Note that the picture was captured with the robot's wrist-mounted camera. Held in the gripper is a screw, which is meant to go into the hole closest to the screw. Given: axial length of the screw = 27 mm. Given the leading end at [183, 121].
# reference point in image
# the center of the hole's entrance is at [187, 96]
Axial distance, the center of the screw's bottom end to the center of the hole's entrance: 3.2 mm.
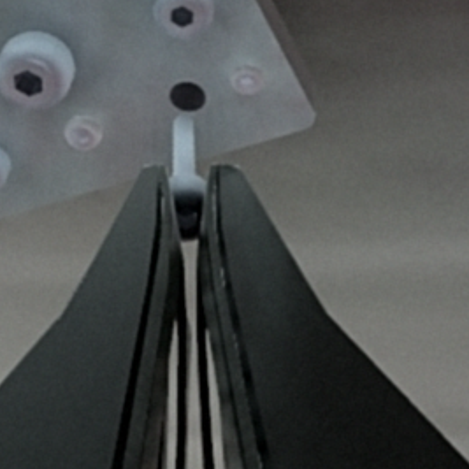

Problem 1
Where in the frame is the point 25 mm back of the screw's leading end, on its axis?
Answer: [185, 208]

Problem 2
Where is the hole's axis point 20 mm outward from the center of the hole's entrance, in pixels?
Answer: [170, 183]

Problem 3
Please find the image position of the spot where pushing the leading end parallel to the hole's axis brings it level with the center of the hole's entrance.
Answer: [185, 109]

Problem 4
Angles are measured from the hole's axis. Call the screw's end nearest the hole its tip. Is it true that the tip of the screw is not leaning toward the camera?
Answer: Yes

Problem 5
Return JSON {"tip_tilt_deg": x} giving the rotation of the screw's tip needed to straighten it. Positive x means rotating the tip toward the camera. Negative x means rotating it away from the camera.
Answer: {"tip_tilt_deg": 14}

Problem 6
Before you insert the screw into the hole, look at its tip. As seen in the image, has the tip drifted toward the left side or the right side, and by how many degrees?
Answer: The left side, 6 degrees

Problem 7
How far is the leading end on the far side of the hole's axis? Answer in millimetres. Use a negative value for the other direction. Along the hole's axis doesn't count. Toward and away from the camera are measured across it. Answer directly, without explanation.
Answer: 3

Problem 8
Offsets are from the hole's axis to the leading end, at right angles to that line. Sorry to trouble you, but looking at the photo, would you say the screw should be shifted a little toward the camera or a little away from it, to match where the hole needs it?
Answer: toward
